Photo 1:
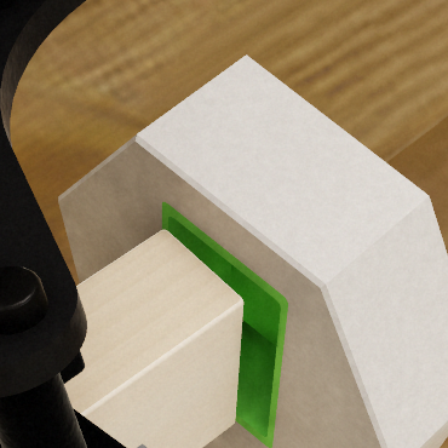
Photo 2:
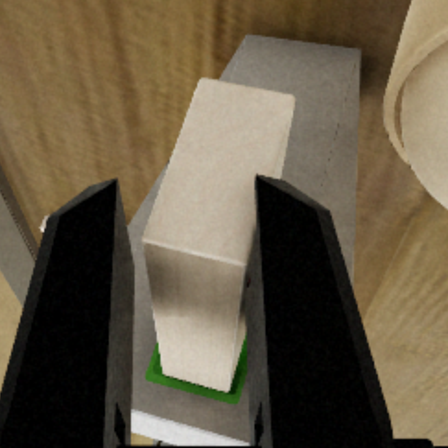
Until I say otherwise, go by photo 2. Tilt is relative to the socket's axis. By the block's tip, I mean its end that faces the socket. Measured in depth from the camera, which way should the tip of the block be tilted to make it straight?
Toward the camera
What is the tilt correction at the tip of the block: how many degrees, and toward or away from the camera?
2.2° toward the camera
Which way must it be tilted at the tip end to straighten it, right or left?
right
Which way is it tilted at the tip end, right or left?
left
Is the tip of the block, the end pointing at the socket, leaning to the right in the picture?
No
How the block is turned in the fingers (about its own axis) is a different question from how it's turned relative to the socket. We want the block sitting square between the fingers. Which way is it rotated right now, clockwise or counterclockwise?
Right now it's rotated clockwise, by 16.7°.
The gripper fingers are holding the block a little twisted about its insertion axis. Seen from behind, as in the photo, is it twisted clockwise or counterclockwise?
Clockwise
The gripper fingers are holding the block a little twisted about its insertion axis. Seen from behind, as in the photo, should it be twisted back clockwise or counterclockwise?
Counterclockwise
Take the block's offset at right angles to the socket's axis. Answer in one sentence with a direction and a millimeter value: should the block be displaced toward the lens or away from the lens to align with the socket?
It should be displaced 2.9 mm away from the lens.
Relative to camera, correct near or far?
Far
